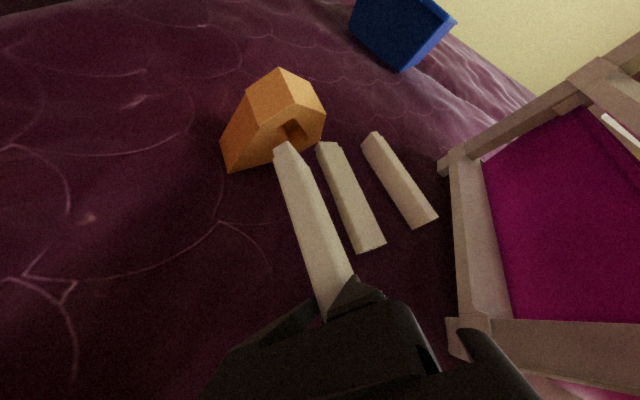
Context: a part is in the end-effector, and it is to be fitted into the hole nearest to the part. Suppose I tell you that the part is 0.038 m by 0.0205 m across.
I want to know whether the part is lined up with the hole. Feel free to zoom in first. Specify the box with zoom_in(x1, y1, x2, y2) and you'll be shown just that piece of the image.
zoom_in(130, 20, 420, 310)
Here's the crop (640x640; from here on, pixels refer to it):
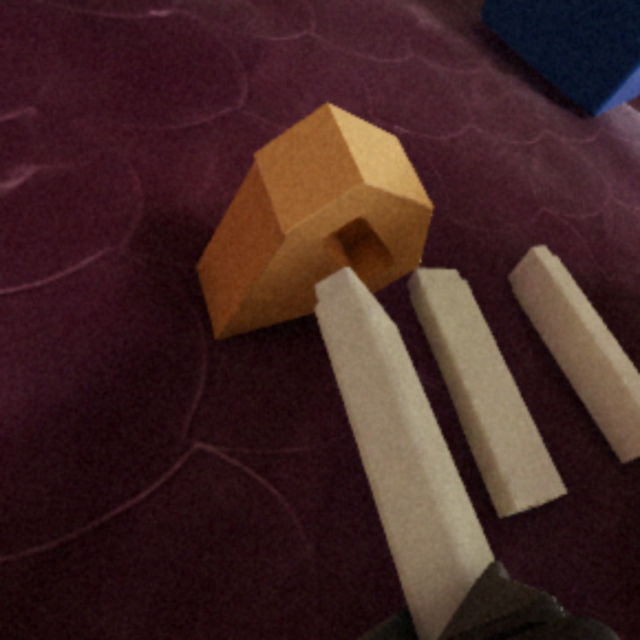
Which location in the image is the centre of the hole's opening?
[360, 252]
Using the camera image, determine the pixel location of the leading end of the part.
[351, 299]
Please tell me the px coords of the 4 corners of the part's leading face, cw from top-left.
[312, 286], [347, 265], [385, 310], [354, 328]
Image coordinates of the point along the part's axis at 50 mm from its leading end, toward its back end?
[388, 399]
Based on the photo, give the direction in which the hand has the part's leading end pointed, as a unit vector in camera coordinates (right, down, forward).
[-0.34, -0.82, 0.46]
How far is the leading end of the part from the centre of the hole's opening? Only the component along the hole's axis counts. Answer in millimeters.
29.8 mm
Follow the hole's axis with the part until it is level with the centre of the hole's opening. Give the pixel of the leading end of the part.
[329, 245]
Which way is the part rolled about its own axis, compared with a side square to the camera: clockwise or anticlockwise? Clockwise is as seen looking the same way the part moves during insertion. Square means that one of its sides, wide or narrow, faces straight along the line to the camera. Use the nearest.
anticlockwise
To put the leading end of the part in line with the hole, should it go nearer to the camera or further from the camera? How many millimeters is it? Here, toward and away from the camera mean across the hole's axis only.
further, 12.1 mm
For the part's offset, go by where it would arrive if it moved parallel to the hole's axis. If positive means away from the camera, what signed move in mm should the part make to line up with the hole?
+12.1 mm
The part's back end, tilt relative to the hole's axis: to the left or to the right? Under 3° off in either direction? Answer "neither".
neither
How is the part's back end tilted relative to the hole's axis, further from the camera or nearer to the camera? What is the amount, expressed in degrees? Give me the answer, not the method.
nearer, 7°
